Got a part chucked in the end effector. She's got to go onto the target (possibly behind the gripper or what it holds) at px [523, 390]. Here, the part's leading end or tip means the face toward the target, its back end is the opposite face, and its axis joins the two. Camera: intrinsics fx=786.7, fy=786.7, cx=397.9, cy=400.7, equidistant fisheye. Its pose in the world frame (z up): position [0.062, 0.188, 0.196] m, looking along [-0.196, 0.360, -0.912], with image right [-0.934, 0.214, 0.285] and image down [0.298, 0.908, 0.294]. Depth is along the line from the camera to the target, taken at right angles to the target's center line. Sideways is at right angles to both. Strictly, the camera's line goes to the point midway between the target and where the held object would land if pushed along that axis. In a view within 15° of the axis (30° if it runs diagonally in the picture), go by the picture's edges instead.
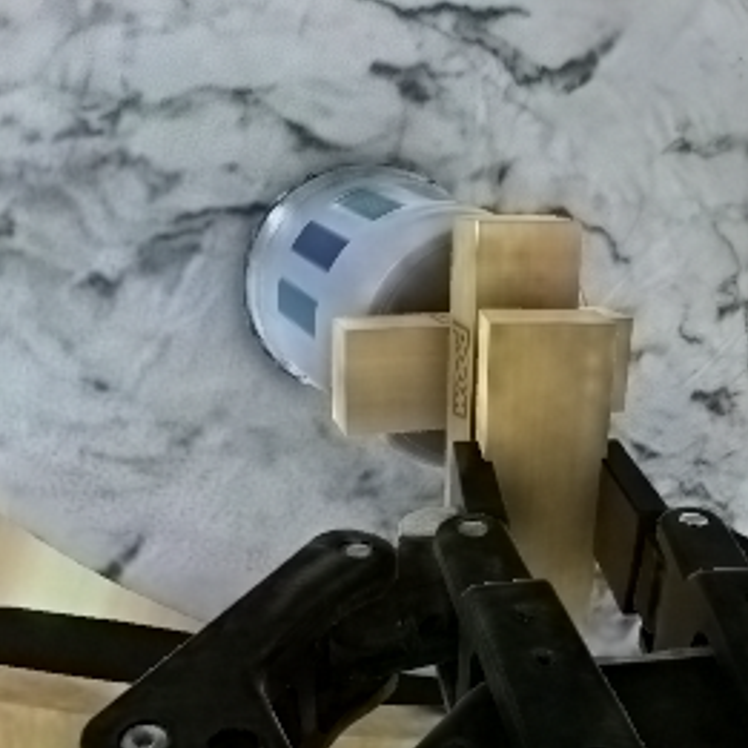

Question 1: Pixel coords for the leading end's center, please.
(530, 476)
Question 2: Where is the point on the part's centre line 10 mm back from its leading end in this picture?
(539, 494)
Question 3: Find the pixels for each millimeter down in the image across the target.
4.5
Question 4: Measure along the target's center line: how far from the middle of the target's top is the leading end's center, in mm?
6.9 mm
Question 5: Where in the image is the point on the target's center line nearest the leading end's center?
(537, 399)
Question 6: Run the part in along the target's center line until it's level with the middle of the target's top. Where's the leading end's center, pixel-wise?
(517, 465)
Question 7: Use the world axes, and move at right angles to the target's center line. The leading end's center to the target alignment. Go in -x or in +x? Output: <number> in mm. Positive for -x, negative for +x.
4.5
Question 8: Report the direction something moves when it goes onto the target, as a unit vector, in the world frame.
[0.00, 0.00, -1.00]
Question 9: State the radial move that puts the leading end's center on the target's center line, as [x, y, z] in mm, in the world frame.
[-4.5, -17.2, 0.0]
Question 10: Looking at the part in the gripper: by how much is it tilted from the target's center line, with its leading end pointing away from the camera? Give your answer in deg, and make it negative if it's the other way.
12
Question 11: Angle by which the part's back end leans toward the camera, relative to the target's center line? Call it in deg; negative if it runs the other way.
12
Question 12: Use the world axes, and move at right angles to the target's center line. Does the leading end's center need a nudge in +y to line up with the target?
No
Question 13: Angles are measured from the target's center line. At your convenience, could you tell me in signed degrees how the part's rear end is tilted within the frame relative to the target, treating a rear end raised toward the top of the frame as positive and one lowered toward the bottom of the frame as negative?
-8°
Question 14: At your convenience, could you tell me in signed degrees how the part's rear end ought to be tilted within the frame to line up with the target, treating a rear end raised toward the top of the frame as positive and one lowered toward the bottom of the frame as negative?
+8°
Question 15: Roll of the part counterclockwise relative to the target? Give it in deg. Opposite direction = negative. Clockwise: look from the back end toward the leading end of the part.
0
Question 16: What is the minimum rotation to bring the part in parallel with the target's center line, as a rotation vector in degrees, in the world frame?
[-5, -14, 0]
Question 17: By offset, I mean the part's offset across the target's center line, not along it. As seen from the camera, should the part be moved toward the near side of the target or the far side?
near
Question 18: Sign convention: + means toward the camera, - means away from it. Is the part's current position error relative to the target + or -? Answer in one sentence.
The error is -.
